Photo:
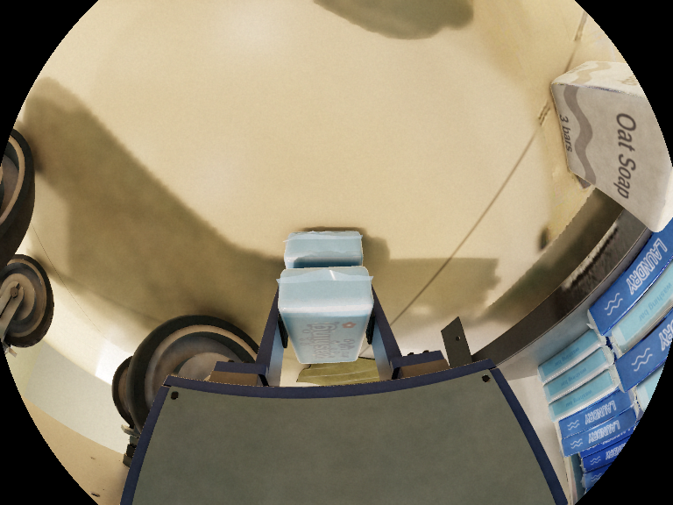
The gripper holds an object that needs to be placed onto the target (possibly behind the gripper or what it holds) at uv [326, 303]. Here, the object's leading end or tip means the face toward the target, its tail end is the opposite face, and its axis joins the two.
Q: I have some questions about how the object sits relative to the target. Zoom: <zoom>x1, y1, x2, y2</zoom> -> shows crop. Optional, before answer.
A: <zoom>240, 180, 410, 350</zoom>
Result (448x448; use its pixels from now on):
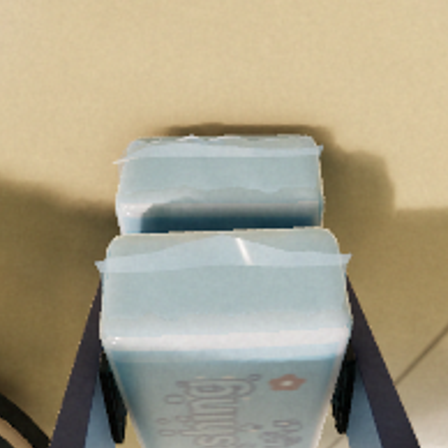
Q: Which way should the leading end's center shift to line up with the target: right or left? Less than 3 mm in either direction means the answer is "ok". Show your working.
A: Leading end at [225, 336], target at [226, 326]
Gap along the axis ≈ 5.8 mm
Pushed straight on, it lands at [225, 319]
Its miss has a component of 1.0 px left
Scale that way ≈ 3.51 px/mm
Offset = 1.0 / 3.51 = 0.3 mm
So: ok
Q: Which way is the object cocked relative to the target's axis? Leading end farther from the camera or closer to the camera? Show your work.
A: Leading end at [225, 336]
20 mm back along its center line: [228, 401]
If it were straight, that would be at [222, 398]
The difference has a component of 2.6 px farther from the camera
At about 1.83 px/mm, that's 2.6 / 1.83 = 1.4 mm
Its tail end leans asin(1.4 / 20) = 4° that way, so its leading end points closer to the camera
So: closer
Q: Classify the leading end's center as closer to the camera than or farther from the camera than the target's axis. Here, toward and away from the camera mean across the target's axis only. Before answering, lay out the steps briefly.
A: Leading end at [225, 336], target at [226, 326]
Gap along the axis ≈ 5.8 mm
Pushed straight on, it lands at [225, 319]
Its miss has a component of 6.2 px closer to the camera
Scale that way ≈ 2.04 px/mm
Offset = 6.2 / 2.04 = 3.0 mm
So: closer
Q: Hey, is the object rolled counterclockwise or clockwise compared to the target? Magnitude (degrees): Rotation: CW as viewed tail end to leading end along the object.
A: clockwise, 2 degrees
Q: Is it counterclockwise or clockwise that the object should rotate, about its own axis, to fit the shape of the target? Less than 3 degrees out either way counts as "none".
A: none
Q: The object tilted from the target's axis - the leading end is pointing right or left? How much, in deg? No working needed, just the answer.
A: left, 4 degrees
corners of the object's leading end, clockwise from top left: [111, 229], [331, 221], [298, 401], [156, 408]
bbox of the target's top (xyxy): [116, 206, 319, 403]
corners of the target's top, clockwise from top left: [116, 208], [319, 206], [302, 403], [164, 403]
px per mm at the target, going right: 3.5
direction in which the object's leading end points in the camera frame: [-0.07, -0.72, 0.69]
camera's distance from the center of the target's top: 18.2 cm
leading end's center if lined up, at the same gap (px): [225, 342]
